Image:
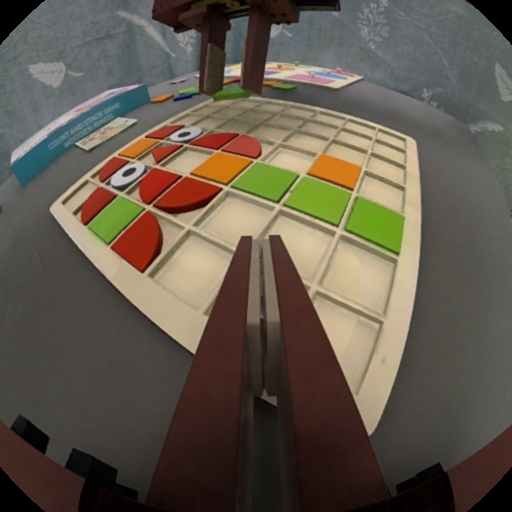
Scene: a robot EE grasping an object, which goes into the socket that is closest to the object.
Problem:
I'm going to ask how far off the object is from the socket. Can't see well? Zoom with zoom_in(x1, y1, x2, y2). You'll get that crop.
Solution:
zoom_in(200, 80, 300, 180)
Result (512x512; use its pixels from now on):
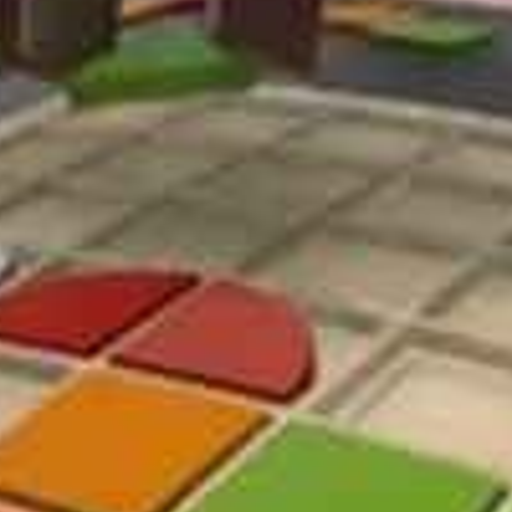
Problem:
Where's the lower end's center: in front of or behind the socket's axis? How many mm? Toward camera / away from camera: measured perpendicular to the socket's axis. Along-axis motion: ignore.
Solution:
Hard to tell from this view: somewhere between 2.0 mm in front and 9.0 mm behind. I'd look again from closer, or from another side.
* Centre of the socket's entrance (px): (198, 228)
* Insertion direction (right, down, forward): [0.04, 0.58, 0.81]
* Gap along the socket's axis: 25.1 mm
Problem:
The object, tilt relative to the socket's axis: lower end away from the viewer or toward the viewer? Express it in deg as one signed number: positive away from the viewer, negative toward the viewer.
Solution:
-2
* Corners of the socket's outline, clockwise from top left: (76, 249), (179, 191), (317, 212), (220, 272)
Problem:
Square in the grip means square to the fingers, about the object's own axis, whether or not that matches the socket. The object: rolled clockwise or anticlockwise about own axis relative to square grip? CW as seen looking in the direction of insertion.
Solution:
Anticlockwise
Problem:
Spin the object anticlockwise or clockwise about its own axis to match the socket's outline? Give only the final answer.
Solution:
Clockwise
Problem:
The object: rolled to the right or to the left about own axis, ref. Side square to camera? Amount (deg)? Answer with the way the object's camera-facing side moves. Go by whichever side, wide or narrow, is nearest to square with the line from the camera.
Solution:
Left, 19 deg
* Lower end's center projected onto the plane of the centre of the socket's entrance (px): (199, 228)
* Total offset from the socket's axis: 0.1 mm
